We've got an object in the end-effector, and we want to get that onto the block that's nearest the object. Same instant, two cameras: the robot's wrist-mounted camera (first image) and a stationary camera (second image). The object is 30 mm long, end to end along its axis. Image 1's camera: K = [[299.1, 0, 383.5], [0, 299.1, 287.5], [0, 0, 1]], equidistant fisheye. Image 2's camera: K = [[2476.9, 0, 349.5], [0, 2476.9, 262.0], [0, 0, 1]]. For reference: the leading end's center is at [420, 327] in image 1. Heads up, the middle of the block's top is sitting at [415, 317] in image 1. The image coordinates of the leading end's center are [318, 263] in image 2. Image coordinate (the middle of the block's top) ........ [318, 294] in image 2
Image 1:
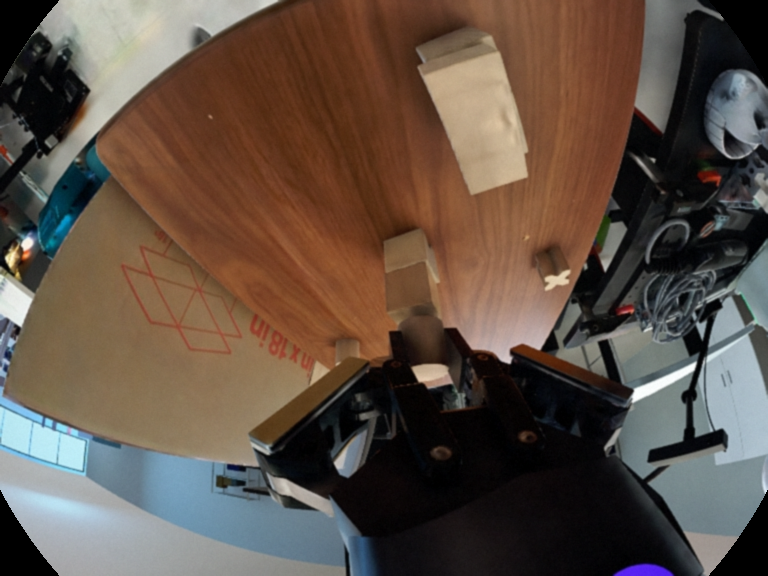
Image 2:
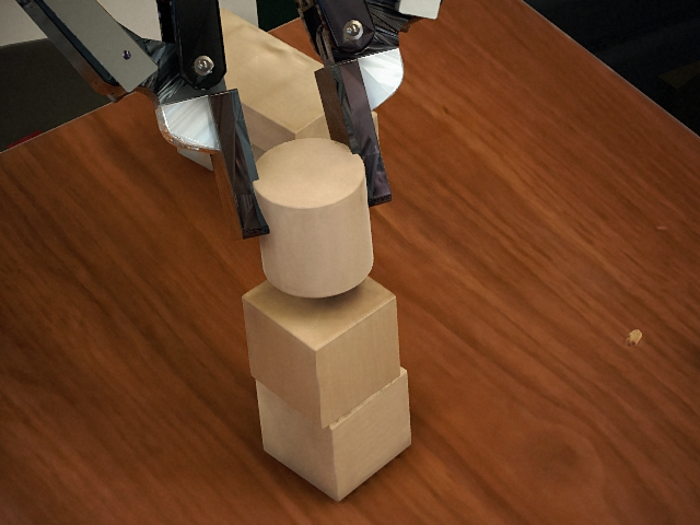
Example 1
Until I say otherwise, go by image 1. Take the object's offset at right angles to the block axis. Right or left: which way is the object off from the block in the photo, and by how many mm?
Right, 2 mm
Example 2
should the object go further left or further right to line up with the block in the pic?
further left
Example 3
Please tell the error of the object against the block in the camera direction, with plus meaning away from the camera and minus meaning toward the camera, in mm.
-3 mm
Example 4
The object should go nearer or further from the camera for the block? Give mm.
Further, 3 mm.
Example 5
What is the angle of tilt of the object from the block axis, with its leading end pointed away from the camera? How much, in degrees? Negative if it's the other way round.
3
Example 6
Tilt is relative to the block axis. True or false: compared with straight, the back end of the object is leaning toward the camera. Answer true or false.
true
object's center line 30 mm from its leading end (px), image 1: [425, 373]
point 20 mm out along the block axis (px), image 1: [419, 346]
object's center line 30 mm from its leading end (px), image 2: [308, 171]
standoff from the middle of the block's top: 8 mm
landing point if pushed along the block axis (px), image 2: [320, 286]
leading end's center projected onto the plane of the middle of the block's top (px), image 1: [418, 315]
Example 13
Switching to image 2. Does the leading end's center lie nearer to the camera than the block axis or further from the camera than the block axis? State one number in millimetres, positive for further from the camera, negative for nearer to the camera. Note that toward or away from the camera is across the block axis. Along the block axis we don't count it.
3
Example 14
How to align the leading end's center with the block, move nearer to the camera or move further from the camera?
nearer
